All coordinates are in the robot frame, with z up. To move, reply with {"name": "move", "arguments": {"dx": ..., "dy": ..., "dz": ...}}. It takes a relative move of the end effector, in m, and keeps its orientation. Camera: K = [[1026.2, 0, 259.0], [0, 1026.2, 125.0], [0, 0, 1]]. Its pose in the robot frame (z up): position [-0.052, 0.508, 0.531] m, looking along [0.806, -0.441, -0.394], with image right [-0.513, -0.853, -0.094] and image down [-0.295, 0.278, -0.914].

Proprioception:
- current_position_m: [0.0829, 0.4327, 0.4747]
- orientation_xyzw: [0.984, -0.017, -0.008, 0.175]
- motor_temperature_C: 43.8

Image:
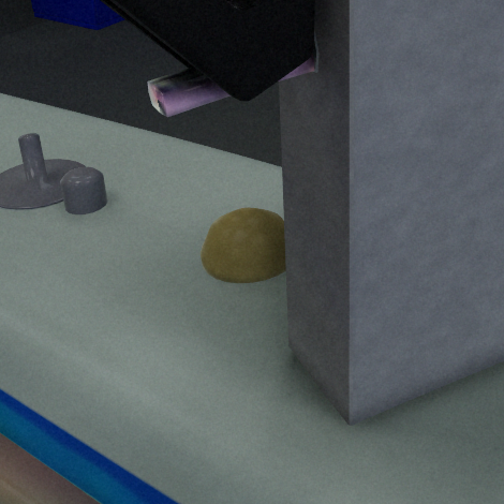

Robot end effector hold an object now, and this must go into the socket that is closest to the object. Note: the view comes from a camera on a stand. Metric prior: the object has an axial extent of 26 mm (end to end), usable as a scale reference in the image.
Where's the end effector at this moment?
[0.0829, 0.4327, 0.4747]
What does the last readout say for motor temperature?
43.8 C
